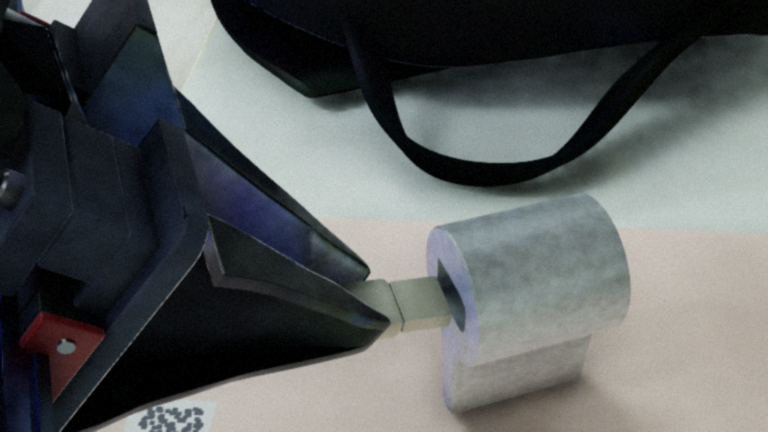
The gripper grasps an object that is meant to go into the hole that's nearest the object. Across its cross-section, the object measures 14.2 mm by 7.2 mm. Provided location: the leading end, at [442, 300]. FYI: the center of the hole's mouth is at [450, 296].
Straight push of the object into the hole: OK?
No. Tilt the object's rear end 6° down in the image and 6° away from the camera, pivoting on its leading end. Twist it 8° counterclockwise, as seen from its rear end. Then slide it straight in.
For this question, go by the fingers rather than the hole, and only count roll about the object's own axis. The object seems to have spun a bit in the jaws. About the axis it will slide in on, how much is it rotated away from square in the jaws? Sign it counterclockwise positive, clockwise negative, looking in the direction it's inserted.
-6°
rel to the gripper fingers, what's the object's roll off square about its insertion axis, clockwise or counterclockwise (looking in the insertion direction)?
clockwise
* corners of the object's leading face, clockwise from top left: [436, 274], [454, 314], [449, 326], [432, 287]
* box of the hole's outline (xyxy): [437, 257, 465, 333]
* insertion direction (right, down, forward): [0.95, -0.21, 0.24]
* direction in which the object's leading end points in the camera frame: [0.94, -0.10, 0.33]
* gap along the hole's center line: 0.2 cm
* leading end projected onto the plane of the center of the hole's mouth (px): [452, 298]
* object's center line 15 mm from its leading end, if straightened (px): [381, 315]
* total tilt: 8°
